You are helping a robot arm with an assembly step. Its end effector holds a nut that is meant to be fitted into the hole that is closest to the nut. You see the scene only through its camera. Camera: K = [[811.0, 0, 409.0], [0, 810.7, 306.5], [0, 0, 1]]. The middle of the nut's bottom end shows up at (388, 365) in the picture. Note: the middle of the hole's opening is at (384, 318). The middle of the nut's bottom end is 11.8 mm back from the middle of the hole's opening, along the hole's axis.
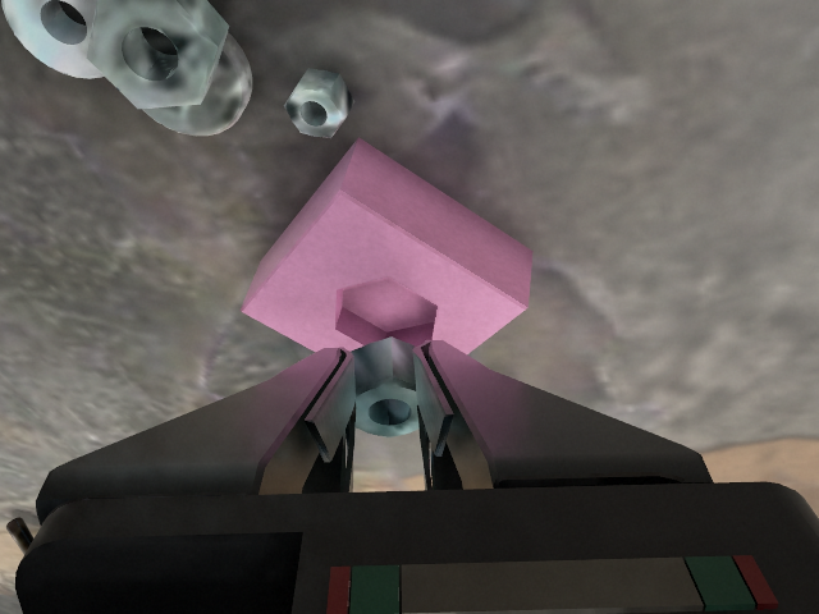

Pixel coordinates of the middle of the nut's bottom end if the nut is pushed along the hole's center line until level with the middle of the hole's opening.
(399, 321)

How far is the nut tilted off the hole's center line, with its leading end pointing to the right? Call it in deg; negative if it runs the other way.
-11

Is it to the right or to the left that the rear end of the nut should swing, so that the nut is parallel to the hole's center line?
left

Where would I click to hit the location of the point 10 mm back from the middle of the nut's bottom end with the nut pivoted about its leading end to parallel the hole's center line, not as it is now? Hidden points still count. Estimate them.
(378, 407)

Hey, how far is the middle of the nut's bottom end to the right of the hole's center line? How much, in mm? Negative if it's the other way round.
2.9

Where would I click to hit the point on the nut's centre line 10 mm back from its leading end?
(389, 407)

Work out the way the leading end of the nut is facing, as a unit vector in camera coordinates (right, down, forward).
[-0.04, -0.72, 0.70]

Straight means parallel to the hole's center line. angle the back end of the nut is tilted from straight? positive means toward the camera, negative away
+3°

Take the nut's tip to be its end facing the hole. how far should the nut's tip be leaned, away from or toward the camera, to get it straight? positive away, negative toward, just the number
-3°
